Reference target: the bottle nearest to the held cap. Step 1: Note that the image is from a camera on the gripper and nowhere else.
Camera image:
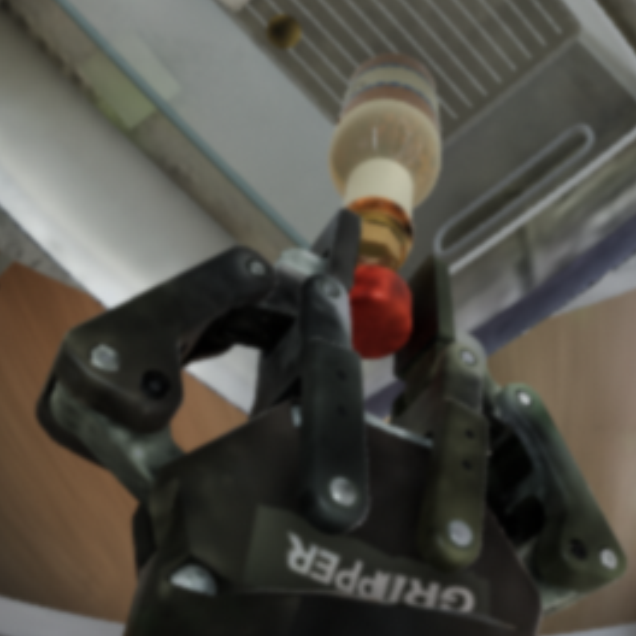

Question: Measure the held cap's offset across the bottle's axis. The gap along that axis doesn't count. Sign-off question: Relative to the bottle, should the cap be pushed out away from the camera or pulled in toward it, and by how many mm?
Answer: In toward the camera, 3 mm

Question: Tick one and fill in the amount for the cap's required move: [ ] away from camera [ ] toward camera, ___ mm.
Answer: Toward camera, 3 mm

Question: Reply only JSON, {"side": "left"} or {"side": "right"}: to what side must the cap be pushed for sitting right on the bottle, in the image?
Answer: {"side": "left"}

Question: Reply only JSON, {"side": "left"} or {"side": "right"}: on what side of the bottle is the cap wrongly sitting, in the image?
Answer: {"side": "right"}

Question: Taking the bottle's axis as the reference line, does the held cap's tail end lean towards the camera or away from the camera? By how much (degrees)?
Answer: Away, 2°

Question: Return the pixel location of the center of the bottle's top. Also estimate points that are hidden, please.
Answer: (367, 266)

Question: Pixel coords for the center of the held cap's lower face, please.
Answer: (369, 299)

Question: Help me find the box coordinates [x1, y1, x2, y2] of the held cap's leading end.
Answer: [328, 265, 410, 330]

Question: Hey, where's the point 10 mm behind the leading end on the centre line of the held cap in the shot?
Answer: (367, 320)

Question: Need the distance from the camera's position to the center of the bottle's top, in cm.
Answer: 20.5 cm

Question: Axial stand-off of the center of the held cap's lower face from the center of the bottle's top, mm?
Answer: 12 mm

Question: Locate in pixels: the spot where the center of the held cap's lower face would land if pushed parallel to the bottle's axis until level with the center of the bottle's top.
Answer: (372, 276)
